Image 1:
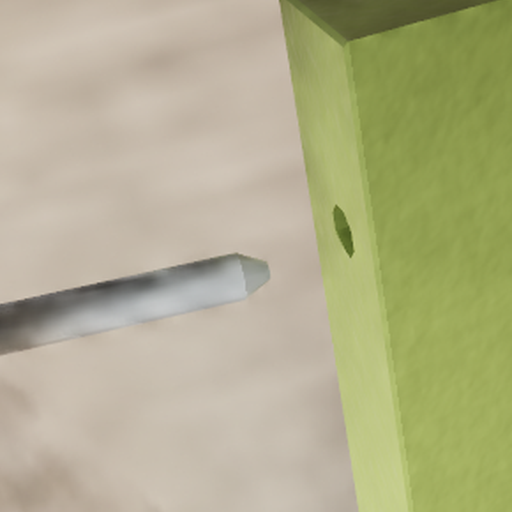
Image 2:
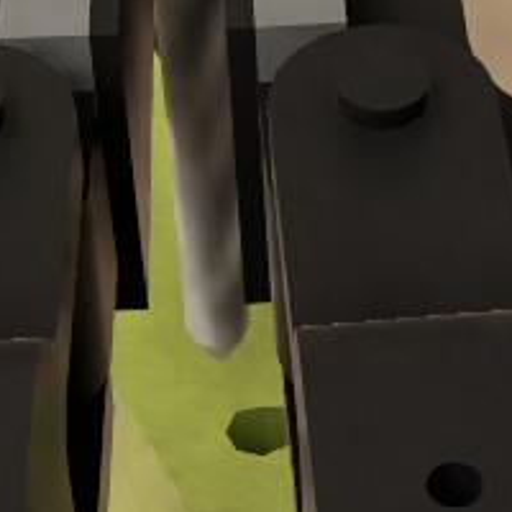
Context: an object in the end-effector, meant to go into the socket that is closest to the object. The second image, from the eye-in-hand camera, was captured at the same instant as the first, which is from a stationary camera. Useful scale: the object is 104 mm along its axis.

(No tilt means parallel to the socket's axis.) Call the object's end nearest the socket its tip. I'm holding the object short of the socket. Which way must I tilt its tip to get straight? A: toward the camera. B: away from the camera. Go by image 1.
B
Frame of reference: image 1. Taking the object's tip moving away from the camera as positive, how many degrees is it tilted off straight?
-3°
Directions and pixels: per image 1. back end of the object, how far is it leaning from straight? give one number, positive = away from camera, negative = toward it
+3°
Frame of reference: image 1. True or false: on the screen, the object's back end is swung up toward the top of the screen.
True
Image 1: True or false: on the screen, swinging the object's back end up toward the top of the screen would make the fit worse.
True
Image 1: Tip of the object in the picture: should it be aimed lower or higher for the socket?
higher
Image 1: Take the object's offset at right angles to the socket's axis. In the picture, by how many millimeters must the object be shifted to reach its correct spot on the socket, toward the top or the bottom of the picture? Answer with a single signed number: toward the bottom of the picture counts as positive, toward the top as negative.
-1.7 mm
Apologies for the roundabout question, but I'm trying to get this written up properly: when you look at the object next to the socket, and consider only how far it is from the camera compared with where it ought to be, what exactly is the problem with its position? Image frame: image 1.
It's too close to the camera
